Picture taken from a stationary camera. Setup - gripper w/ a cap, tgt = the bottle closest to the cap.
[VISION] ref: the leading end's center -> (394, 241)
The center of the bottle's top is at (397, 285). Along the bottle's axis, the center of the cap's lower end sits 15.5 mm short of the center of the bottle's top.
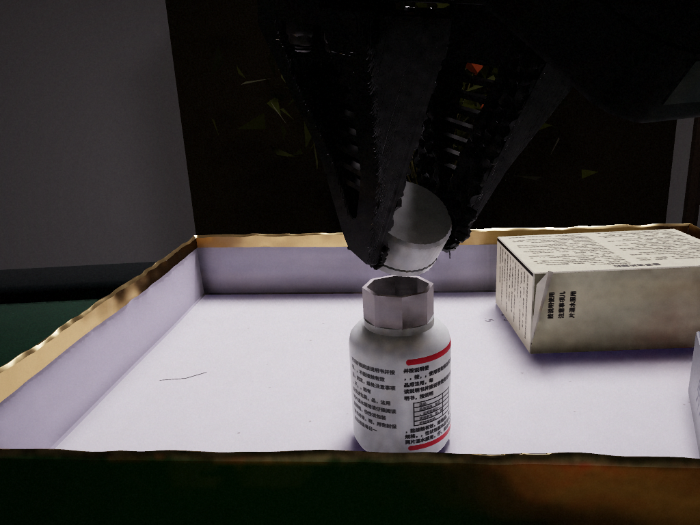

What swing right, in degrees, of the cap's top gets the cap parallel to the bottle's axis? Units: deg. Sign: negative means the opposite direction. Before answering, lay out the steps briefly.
Leading end at (394, 241)
10 mm back along its center line: (404, 222)
If it were straight, that would be at (394, 212)
The difference has a component of 10.4 px right
At about 3.07 px/mm, that's 10.4 / 3.07 = 3.4 mm
Its top leans asin(3.4 / 10) = 20° that way, so its leading end points left
Answer: -20

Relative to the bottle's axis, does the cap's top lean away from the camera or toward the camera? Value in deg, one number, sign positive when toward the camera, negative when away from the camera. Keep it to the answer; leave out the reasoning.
34

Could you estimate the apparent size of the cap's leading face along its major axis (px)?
89 px

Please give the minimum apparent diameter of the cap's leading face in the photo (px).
63 px

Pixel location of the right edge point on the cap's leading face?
(436, 250)

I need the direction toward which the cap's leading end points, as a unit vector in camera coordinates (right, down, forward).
[-0.26, 0.61, 0.75]

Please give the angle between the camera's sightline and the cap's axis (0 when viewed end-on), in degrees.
45°

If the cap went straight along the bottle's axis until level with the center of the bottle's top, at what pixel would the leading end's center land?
(396, 285)

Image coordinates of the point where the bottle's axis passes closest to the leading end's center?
(396, 241)
